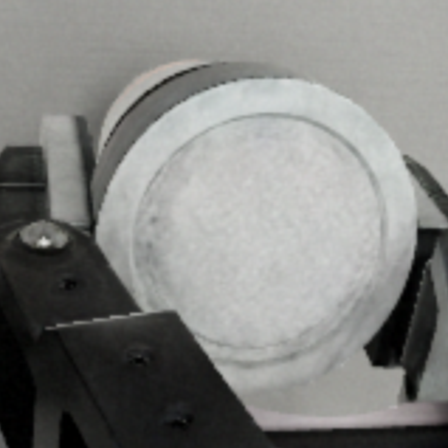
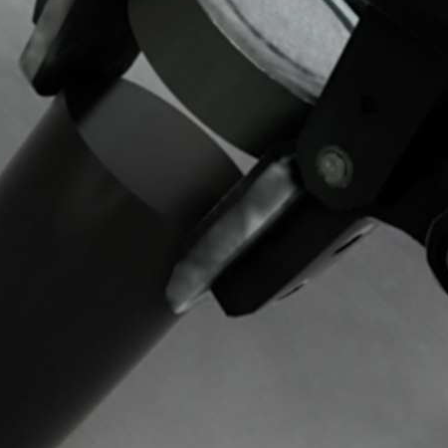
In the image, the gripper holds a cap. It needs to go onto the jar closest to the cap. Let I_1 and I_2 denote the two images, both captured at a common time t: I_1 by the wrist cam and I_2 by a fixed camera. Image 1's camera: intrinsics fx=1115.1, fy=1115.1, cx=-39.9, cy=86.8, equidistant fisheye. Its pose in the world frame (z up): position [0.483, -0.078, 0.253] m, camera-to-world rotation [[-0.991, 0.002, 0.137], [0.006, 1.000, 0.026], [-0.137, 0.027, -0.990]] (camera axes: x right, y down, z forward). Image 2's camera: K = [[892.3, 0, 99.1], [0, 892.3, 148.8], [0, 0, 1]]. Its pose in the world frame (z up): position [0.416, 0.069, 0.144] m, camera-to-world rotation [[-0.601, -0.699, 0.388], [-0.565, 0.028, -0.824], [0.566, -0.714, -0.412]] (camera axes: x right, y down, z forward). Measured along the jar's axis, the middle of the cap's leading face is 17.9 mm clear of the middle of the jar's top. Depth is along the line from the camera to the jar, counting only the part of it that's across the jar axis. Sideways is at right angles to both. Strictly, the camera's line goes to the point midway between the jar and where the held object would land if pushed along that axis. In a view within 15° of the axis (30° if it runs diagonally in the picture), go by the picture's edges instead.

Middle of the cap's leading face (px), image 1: [239, 215]
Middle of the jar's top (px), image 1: [229, 200]
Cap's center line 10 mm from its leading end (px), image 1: [257, 238]
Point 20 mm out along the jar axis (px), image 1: [244, 219]
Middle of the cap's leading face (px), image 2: [235, 67]
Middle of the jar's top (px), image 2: [167, 152]
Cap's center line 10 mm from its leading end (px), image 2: [278, 22]
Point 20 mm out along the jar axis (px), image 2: [245, 59]
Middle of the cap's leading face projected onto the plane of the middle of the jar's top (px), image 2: [166, 150]
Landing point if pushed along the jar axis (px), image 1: [225, 197]
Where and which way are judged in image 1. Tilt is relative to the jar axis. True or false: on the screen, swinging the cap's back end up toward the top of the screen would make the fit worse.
False
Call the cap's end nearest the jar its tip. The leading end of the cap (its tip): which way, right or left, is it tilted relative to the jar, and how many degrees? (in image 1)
Left, 7°
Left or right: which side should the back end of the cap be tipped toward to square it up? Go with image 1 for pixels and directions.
Left
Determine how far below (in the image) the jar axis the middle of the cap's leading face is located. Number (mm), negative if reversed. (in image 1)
0
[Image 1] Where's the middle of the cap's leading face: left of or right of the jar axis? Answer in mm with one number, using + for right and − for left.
-1
